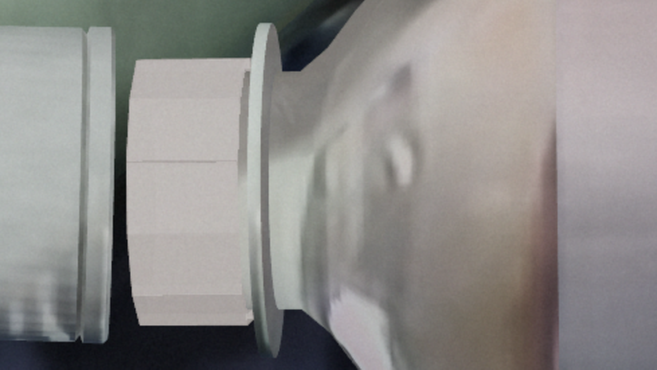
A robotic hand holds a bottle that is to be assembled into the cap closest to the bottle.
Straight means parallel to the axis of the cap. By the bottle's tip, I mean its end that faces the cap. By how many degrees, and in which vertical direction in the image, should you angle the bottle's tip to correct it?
1.7° up
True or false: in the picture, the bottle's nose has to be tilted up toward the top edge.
True
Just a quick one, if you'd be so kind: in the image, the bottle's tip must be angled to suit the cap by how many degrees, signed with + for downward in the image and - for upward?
-1.7°
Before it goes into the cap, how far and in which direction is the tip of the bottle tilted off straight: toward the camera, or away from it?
8.1° away from the camera
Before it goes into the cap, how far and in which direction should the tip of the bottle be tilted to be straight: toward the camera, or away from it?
8.1° toward the camera
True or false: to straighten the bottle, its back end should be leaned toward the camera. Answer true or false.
false
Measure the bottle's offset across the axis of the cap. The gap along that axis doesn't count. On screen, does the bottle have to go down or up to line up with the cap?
Up
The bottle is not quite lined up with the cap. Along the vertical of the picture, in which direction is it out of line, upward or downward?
Downward
